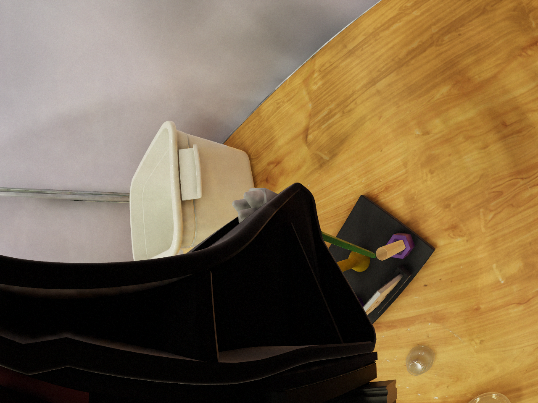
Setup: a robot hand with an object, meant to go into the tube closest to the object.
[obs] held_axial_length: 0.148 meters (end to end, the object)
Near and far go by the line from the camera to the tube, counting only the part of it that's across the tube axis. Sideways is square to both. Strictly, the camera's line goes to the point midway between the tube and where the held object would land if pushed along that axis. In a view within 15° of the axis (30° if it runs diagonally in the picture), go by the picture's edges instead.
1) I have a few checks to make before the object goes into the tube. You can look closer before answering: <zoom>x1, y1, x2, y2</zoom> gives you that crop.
<zoom>320, 200, 420, 300</zoom>
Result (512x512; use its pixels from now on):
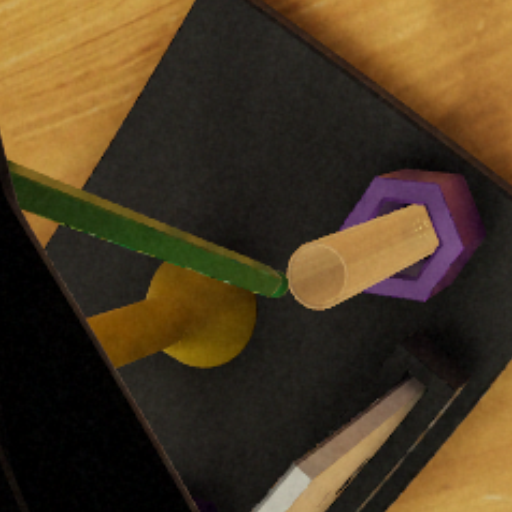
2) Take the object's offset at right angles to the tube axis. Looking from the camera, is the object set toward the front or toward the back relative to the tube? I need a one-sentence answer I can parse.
It is set toward the back.
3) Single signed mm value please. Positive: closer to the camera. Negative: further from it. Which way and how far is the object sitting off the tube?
-1.4
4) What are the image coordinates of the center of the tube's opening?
(318, 275)
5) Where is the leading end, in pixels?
(280, 286)
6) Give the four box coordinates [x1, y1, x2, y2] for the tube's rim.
[291, 246, 344, 304]
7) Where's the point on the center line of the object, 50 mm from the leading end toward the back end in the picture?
(151, 237)
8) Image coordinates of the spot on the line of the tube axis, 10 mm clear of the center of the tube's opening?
(298, 283)
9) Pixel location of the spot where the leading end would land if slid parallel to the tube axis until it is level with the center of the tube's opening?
(309, 274)
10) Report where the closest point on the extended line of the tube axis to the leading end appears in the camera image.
(289, 287)
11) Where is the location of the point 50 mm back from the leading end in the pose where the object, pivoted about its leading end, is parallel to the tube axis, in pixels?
(146, 338)
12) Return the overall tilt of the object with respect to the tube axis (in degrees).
16°
